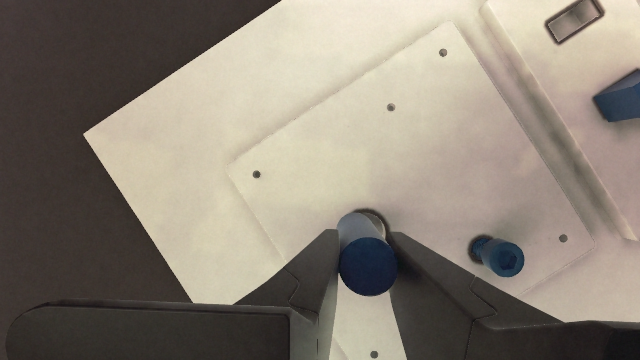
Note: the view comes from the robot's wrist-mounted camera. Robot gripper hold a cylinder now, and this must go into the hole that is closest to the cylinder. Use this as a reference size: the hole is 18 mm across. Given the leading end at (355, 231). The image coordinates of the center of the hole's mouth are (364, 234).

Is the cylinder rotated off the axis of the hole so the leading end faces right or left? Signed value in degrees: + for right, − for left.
0

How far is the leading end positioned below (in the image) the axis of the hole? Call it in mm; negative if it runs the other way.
-1.6

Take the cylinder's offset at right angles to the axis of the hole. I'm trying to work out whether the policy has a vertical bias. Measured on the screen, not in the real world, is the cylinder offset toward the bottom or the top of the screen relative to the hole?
Top

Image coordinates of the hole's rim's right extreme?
(386, 234)

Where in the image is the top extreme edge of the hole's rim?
(364, 212)

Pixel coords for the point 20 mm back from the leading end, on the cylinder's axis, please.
(359, 242)

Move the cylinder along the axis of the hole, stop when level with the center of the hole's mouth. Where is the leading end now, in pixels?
(354, 230)
